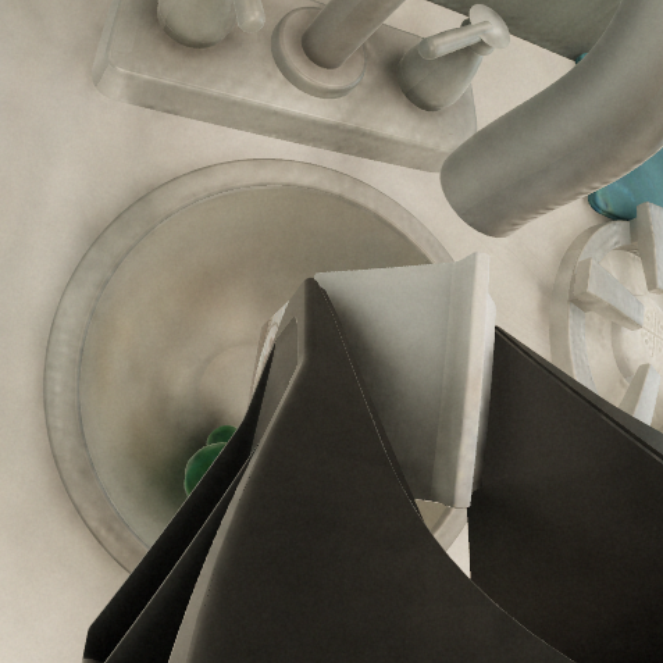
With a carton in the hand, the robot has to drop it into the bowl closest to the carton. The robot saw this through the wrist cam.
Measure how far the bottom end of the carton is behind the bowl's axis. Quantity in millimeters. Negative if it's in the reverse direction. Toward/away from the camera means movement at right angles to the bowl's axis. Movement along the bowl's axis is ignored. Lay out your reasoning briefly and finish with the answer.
Leading end at [313, 393], bowl at [309, 392]
Gap along the axis ≈ 6.7 mm
Pushed straight in, it lands at [304, 393]
Its miss has a component of 5.1 px toward the viewer
Scale that way ≈ 2.94 px/mm
Offset = 5.1 / 2.94 = 1.7 mm
Answer: -1.7
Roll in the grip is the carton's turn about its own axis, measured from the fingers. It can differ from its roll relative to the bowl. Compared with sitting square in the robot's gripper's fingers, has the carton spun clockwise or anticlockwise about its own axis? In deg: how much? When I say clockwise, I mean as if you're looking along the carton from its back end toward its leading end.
Anticlockwise, 3 deg
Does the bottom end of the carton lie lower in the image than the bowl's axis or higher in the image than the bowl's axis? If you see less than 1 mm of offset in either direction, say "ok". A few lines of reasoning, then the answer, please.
Leading end at [313, 393], bowl at [309, 392]
Gap along the axis ≈ 6.7 mm
Pushed straight in, it lands at [304, 393]
Its miss has a component of 1.5 px toward the bottom of the picture
Scale that way ≈ 3.11 px/mm
Offset = 1.5 / 3.11 = 0.5 mm
Answer: ok
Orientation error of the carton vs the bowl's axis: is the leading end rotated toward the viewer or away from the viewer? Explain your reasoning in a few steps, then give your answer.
Leading end at [313, 393]
50 mm back along its center line: [364, 389]
If it were straight, that would be at [408, 386]
The difference has a component of 41.7 px toward the viewer
At about 3.84 px/mm, that's 41.7 / 3.84 = 10.9 mm
Its back end leans asin(10.9 / 50) = 13° that way, so its leading end points away from the viewer
Answer: Away
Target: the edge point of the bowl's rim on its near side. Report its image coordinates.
[78, 388]
